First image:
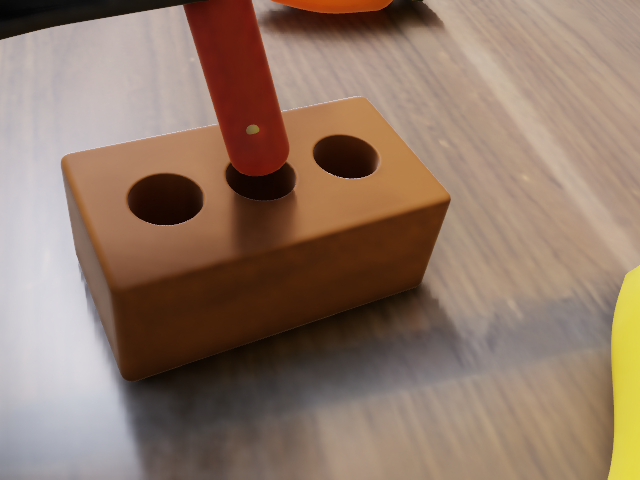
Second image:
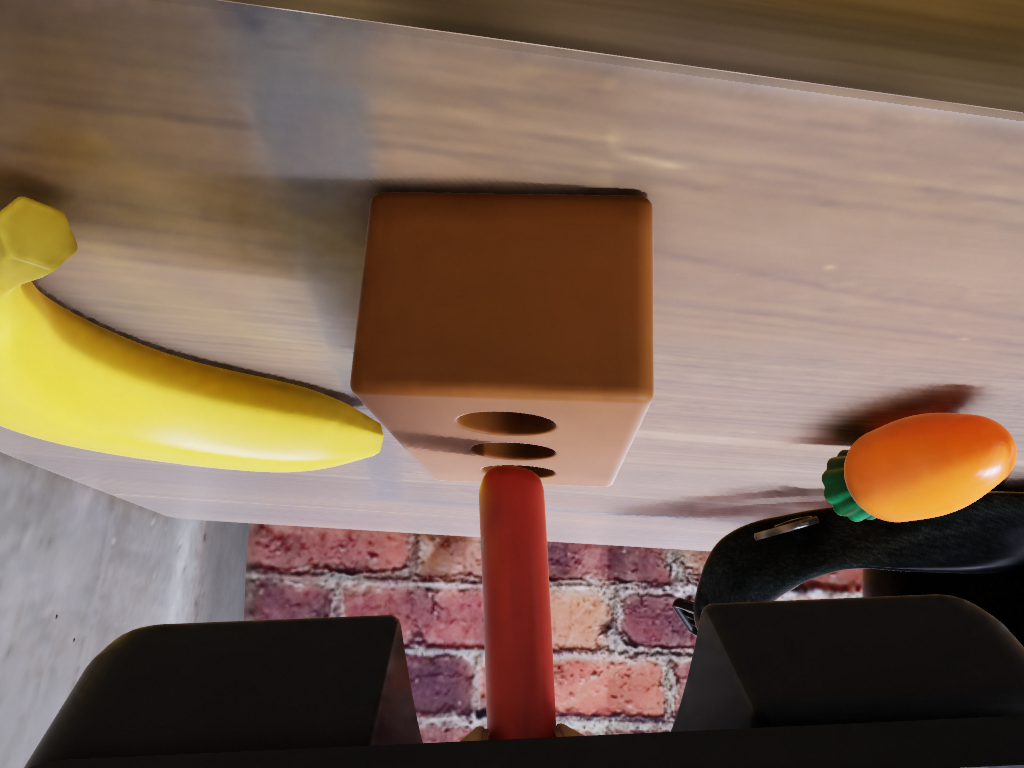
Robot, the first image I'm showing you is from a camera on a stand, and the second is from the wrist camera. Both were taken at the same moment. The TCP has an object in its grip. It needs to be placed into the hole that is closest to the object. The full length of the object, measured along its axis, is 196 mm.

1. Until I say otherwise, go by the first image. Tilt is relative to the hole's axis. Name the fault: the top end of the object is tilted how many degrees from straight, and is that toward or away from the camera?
6 degrees toward the camera
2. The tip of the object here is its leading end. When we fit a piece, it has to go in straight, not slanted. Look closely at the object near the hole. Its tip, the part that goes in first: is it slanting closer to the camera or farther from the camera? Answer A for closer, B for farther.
B
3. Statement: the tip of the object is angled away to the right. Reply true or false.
true
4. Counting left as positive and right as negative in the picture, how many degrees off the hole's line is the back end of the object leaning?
15°
